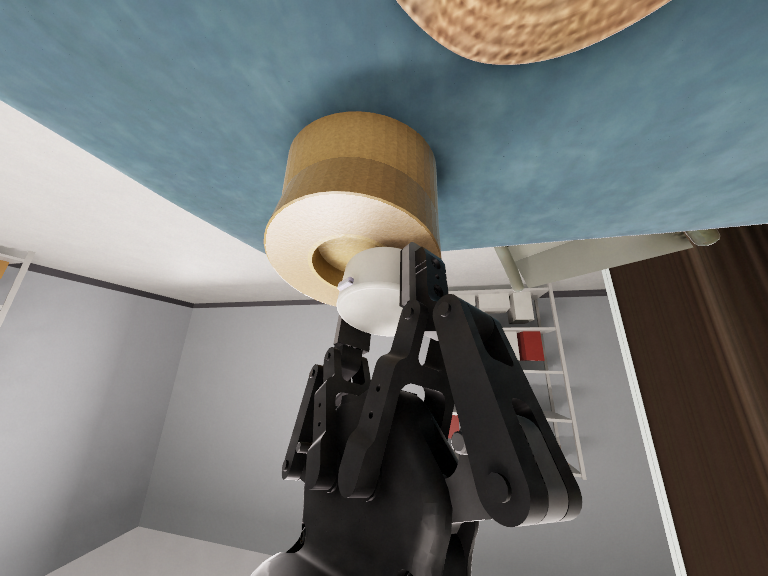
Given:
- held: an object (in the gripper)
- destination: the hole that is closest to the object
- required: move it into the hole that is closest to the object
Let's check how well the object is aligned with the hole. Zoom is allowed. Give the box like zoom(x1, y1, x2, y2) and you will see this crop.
zoom(270, 90, 590, 410)
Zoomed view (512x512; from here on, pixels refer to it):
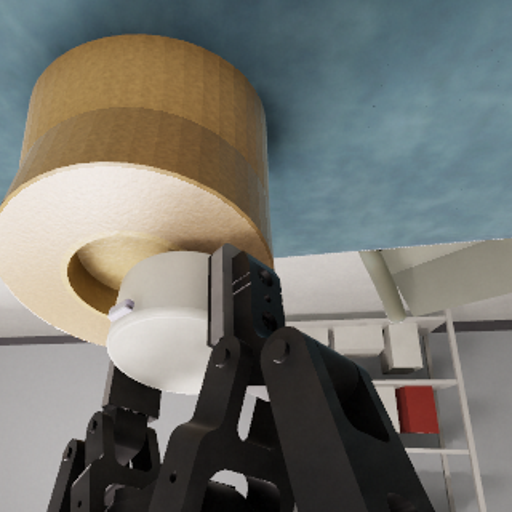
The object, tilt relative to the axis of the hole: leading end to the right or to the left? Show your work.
Leading end at (189, 301)
20 mm back along its center line: (184, 344)
If it were straight, that would be at (186, 345)
The difference has a component of 2.0 px to the left
At about 2.76 px/mm, that's 2.0 / 2.76 = 0.7 mm
Its tail end leans asin(0.7 / 20) = 2° that way, so its leading end points to the right
Final answer: right
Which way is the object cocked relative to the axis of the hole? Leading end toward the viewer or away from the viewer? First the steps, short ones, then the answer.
Leading end at (189, 301)
20 mm back along its center line: (184, 344)
If it were straight, that would be at (186, 345)
The difference has a component of 1.1 px toward the viewer
At about 1.44 px/mm, that's 1.1 / 1.44 = 0.8 mm
Its tail end leans asin(0.8 / 20) = 2° that way, so its leading end points away from the viewer
Final answer: away
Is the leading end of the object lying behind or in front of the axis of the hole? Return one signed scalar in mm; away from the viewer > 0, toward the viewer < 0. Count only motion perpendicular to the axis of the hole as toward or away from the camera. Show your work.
Leading end at (189, 301), hole at (134, 285)
Gap along the axis ≈ 10.6 mm
Pushed straight in, it lands at (190, 280)
Its miss has a component of 11.7 px toward the viewer
Scale that way ≈ 1.54 px/mm
Offset = 11.7 / 1.54 = 7.6 mm
Final answer: -7.6
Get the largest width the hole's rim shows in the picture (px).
135 px
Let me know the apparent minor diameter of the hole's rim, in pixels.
84 px
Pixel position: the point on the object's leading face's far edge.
(180, 339)
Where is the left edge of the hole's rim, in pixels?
(67, 276)
